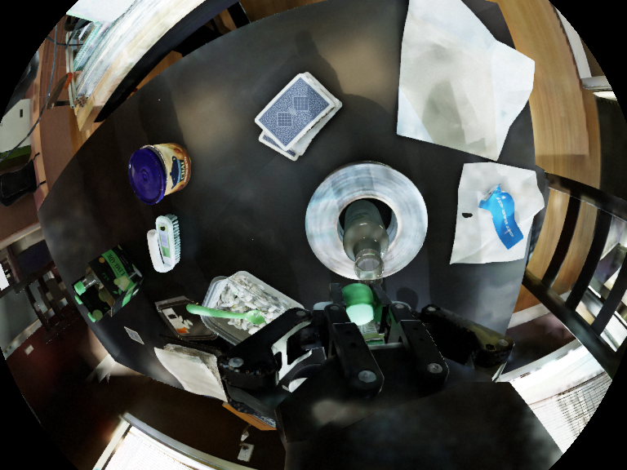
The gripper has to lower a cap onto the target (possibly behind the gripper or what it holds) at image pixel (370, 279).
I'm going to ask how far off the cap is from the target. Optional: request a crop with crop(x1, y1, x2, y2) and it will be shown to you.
crop(290, 260, 390, 360)
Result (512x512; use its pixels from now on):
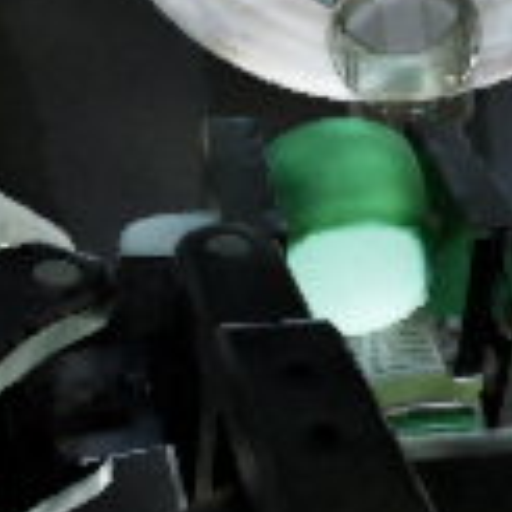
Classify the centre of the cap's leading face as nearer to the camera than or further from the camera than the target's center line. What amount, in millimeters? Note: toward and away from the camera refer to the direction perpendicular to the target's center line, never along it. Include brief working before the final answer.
Leading end at (332, 183), target at (410, 99)
Gap along the axis ≈ 14.9 mm
Pushed straight on, it lands at (332, 123)
Its miss has a component of 19.2 px further from the camera
Scale that way ≈ 5.47 px/mm
Offset = 19.2 / 5.47 = 3.5 mm
Answer: Further, 3.5 mm
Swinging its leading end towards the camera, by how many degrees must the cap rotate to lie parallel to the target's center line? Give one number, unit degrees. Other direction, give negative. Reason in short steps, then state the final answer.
Leading end at (332, 183)
10 mm back along its center line: (341, 234)
If it were straight, that would be at (331, 228)
The difference has a component of 7.3 px further from the camera
At about 5.64 px/mm, that's 7.3 / 5.64 = 1.3 mm
Its rear end leans asin(1.3 / 10) = 7° that way, so its leading end points nearer to the camera
Answer: -7
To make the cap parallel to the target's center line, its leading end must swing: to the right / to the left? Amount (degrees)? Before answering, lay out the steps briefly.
Leading end at (332, 183)
10 mm back along its center line: (341, 234)
If it were straight, that would be at (331, 228)
The difference has a component of 9.6 px to the right
At about 7.37 px/mm, that's 9.6 / 7.37 = 1.3 mm
Its rear end leans asin(1.3 / 10) = 7° that way, so its leading end points to the left
Answer: Right, 7°
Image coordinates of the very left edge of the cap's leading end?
(244, 195)
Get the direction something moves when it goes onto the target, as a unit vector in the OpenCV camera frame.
[0.16, -0.38, 0.91]
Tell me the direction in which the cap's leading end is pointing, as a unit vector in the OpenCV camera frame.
[0.01, -0.48, 0.88]
